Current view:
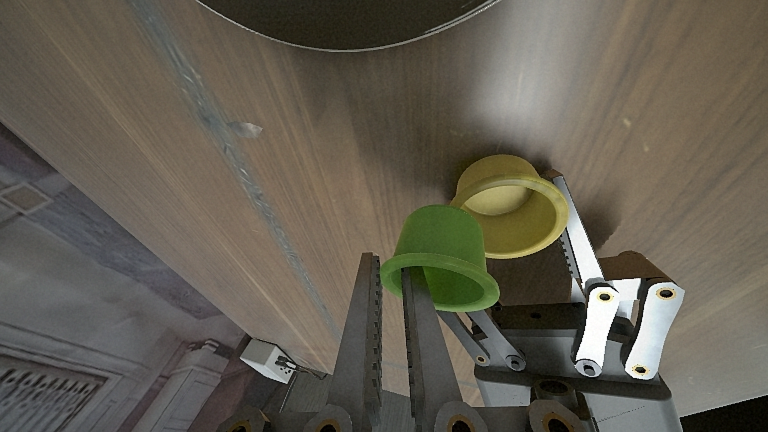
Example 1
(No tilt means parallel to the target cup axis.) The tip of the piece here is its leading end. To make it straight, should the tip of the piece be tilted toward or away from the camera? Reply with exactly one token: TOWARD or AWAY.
AWAY
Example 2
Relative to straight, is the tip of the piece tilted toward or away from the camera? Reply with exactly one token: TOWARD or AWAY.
TOWARD
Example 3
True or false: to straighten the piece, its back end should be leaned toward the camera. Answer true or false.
true
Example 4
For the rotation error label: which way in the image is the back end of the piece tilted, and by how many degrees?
Left, 2.6°
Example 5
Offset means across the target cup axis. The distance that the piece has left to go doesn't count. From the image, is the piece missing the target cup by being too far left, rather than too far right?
Yes
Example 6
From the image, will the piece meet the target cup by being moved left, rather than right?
No
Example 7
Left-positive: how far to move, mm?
-29.2 mm
